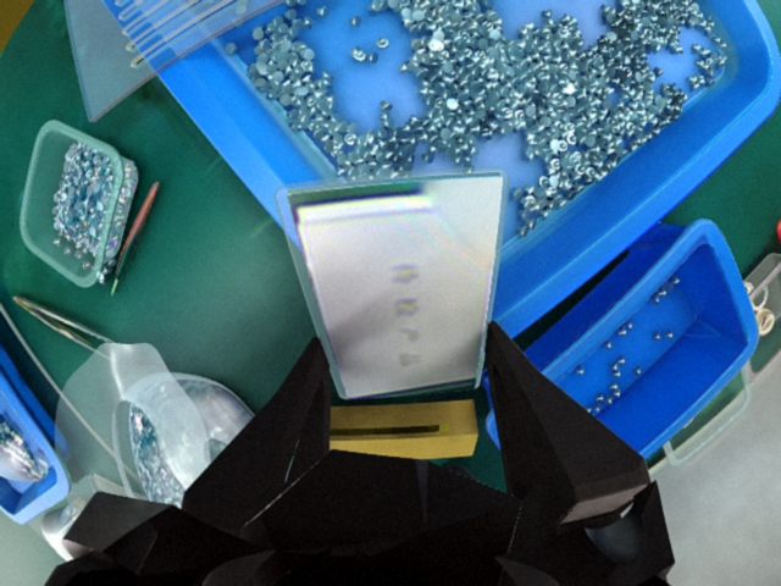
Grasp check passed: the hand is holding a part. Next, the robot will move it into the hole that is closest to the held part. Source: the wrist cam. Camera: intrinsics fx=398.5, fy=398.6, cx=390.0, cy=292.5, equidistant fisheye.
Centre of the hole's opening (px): (376, 431)
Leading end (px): (409, 393)
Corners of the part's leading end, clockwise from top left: (341, 395), (477, 384), (478, 390), (341, 401)
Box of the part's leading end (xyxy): [341, 384, 478, 401]
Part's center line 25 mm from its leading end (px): (406, 360)
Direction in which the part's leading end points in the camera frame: [0.08, 0.70, 0.71]
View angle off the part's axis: 30 degrees
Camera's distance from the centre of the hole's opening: 19.4 cm
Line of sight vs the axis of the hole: 24 degrees
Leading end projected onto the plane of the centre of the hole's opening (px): (412, 421)
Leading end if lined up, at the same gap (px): (368, 405)
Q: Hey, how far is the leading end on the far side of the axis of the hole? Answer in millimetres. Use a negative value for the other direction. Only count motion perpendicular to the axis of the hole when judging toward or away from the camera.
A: +1.8
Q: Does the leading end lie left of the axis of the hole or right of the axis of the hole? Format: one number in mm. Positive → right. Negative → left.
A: +17.7
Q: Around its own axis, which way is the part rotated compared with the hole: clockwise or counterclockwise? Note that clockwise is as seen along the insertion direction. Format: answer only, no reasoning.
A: Counterclockwise
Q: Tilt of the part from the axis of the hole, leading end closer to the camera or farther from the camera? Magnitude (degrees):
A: 1 degree closer
